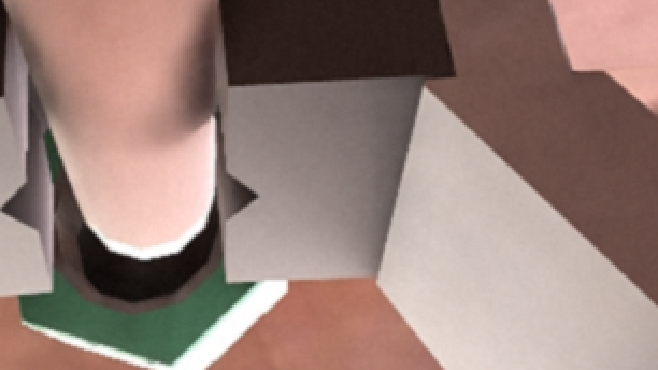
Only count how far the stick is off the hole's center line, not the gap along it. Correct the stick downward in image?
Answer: No
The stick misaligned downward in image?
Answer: Yes
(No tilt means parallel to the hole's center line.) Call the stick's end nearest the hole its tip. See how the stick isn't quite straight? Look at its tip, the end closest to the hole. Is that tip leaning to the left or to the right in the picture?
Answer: Left
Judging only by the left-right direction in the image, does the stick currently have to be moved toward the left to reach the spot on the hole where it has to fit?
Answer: Yes
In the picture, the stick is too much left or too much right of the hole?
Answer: Too much right
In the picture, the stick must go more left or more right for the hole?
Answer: More left
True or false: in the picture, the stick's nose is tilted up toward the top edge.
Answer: True
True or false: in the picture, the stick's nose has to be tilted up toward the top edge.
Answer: False
